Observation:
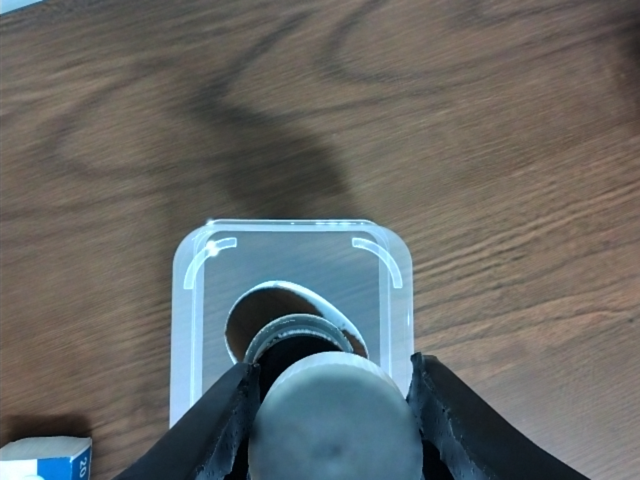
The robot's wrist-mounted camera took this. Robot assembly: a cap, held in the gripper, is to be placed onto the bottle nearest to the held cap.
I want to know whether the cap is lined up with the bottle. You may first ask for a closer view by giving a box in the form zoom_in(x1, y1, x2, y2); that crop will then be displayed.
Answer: zoom_in(190, 150, 520, 480)
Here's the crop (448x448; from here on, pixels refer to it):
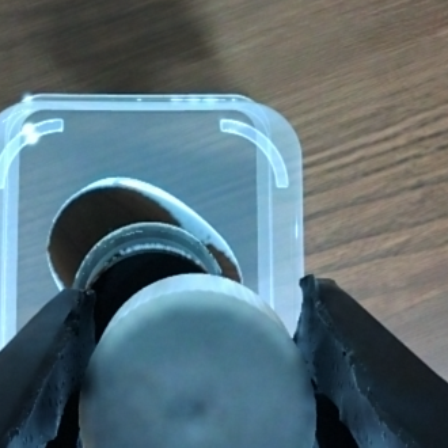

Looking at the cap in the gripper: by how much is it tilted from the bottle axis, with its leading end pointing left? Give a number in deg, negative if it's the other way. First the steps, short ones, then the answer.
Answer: Leading end at [196, 378]
10 mm back along its center line: [196, 401]
If it were straight, that would be at [203, 406]
The difference has a component of 5.9 px left
At about 7.6 px/mm, that's 5.9 / 7.6 = 0.8 mm
Its back end leans asin(0.8 / 10) = 5° that way, so its leading end points right
Final answer: -5

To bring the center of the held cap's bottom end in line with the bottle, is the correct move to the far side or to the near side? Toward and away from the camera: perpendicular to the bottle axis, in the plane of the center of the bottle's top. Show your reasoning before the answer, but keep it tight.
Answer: Leading end at [196, 378], bottle at [151, 324]
Gap along the axis ≈ 11.9 mm
Pushed straight on, it lands at [189, 352]
Its miss has a component of 34.8 px to the far side
Scale that way ≈ 6.07 px/mm
Offset = 34.8 / 6.07 = 5.7 mm
Final answer: Near side

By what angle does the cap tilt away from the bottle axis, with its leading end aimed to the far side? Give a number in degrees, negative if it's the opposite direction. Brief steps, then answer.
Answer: Leading end at [196, 378]
10 mm back along its center line: [196, 401]
If it were straight, that would be at [203, 406]
The difference has a component of 6.2 px to the near side
At about 7.7 px/mm, that's 6.2 / 7.7 = 0.8 mm
Its back end leans asin(0.8 / 10) = 5° that way, so its leading end points to the far side
Final answer: 5
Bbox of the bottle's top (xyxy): [76, 248, 226, 401]
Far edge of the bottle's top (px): [165, 400]
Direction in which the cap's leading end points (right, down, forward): [0.03, 0.11, 0.99]
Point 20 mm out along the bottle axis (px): [155, 366]
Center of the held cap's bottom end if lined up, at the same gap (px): [153, 347]
